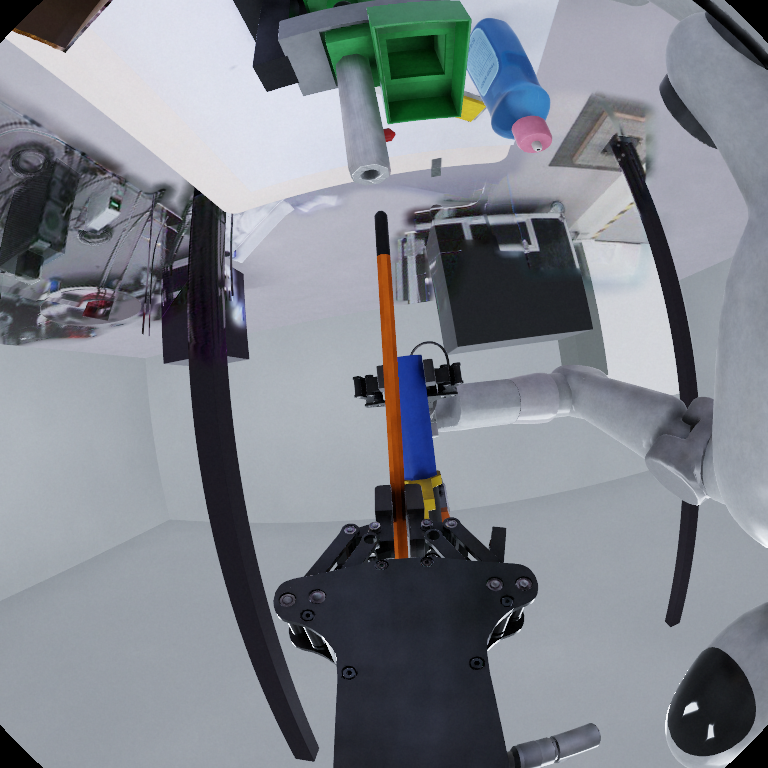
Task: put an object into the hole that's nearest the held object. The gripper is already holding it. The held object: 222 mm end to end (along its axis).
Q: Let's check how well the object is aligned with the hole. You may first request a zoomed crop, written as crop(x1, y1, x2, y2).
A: crop(320, 130, 460, 270)
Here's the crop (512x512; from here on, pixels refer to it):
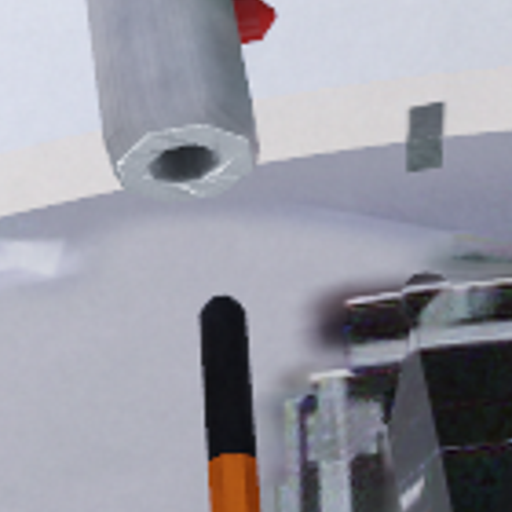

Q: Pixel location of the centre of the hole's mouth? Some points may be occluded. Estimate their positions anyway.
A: [186, 166]

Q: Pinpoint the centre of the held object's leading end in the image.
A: [221, 300]

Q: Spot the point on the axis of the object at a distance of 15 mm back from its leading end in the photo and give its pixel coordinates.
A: [227, 386]

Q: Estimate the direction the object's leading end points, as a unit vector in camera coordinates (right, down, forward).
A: [-0.06, -1.00, 0.07]

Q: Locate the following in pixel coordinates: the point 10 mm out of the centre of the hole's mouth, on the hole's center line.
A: [194, 215]

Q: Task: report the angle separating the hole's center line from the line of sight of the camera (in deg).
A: 55

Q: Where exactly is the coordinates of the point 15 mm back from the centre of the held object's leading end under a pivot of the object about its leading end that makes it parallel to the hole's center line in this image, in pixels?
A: [235, 388]

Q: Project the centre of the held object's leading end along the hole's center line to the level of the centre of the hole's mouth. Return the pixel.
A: [198, 155]

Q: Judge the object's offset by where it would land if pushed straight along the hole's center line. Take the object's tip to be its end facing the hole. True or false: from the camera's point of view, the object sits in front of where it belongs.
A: True

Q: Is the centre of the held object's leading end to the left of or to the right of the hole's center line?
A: right

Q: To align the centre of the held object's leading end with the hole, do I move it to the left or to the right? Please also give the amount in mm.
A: 2.1 mm left

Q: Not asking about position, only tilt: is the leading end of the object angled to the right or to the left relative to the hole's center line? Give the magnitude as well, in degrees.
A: 4° right
